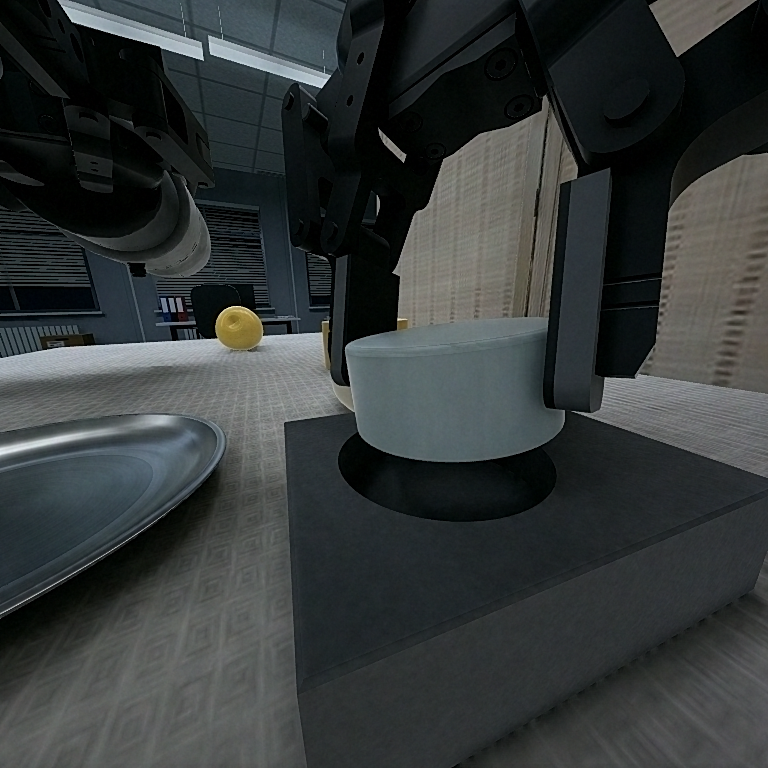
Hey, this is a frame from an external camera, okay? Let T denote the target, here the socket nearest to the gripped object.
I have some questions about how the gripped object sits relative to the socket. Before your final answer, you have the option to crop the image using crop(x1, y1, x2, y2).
crop(180, 230, 650, 700)
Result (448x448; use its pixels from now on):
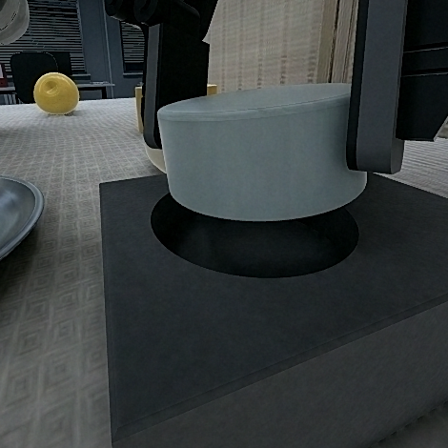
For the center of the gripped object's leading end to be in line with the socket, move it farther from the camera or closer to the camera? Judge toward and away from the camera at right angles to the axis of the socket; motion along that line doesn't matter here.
closer
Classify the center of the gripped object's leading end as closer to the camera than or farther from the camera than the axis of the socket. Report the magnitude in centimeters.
farther, 0.5 cm
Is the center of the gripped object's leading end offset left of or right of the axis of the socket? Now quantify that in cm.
right, 0.3 cm
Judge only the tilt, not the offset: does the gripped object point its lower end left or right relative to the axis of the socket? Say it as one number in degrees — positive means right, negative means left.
5.7
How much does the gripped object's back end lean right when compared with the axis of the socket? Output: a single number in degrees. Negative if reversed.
-5.7
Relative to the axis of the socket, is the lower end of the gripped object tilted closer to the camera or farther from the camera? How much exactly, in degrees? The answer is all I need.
farther, 1.3°
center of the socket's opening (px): (247, 210)
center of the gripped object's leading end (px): (259, 174)
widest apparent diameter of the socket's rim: 209 px
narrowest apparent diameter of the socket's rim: 100 px
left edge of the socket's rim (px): (156, 203)
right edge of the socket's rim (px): (353, 218)
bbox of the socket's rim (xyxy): [151, 176, 359, 277]
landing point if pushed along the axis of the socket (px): (258, 203)
